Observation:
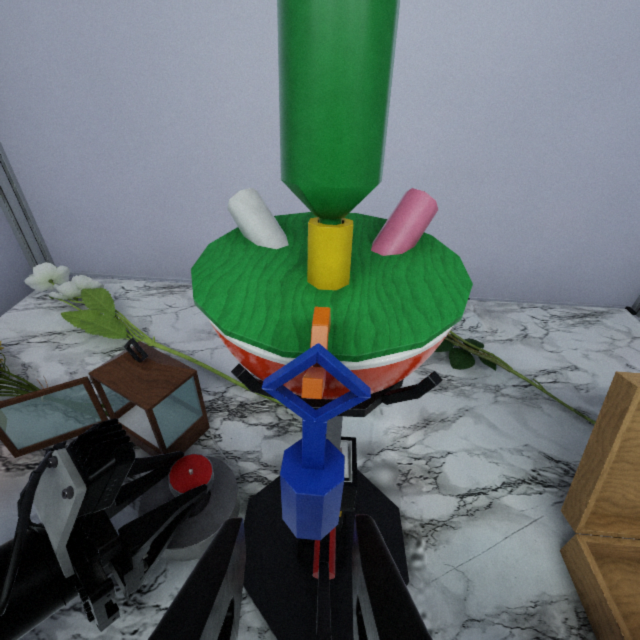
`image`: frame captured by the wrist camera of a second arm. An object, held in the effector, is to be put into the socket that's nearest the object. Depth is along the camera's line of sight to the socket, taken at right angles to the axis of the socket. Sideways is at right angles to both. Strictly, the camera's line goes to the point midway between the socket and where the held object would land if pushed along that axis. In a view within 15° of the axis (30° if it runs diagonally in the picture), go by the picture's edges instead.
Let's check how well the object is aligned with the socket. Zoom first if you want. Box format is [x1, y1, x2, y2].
[150, 450, 250, 550]
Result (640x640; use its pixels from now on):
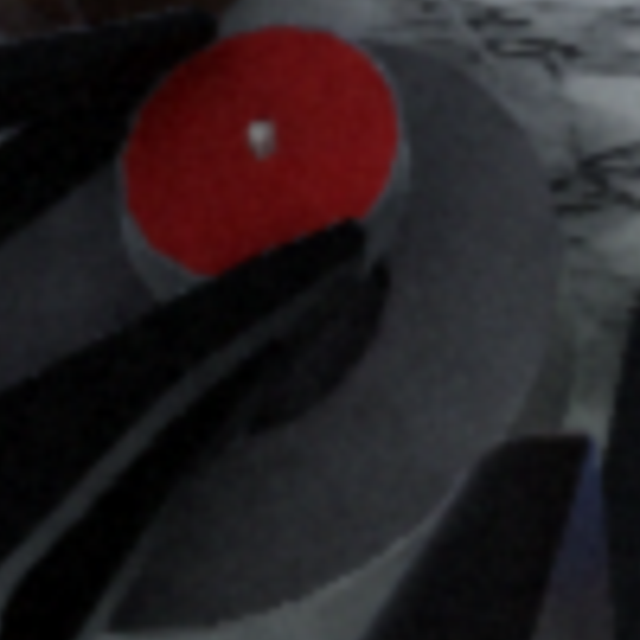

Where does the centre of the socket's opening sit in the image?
(252, 303)

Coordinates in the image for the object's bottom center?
(269, 195)

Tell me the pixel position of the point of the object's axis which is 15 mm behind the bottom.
(262, 143)

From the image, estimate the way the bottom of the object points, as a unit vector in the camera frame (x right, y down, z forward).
[-0.16, 0.76, 0.63]

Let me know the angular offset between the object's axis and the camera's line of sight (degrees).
27

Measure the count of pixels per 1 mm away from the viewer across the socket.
6.0

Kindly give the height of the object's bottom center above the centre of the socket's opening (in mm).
22

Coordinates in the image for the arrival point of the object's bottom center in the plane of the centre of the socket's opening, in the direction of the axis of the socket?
(294, 275)

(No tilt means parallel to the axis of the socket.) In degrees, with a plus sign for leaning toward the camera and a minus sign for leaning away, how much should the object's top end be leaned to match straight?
-7°

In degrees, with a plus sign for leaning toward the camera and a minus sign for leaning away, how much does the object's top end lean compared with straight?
+7°

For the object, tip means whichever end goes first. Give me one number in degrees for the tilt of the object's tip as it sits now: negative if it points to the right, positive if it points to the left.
+4°

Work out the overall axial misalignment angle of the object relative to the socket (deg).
8
